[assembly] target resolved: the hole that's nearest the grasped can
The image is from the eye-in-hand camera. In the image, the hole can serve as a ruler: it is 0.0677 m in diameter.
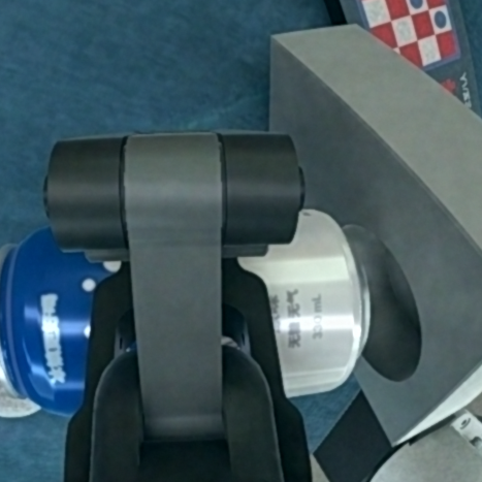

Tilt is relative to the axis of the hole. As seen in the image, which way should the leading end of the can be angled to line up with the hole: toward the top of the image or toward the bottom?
top
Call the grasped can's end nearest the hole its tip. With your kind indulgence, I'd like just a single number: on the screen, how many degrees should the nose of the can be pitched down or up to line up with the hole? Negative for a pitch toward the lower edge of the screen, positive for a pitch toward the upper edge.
+13.6°
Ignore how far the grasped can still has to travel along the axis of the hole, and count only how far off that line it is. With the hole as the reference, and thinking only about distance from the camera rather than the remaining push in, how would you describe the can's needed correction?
Further from the camera
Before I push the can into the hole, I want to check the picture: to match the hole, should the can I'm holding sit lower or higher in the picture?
lower
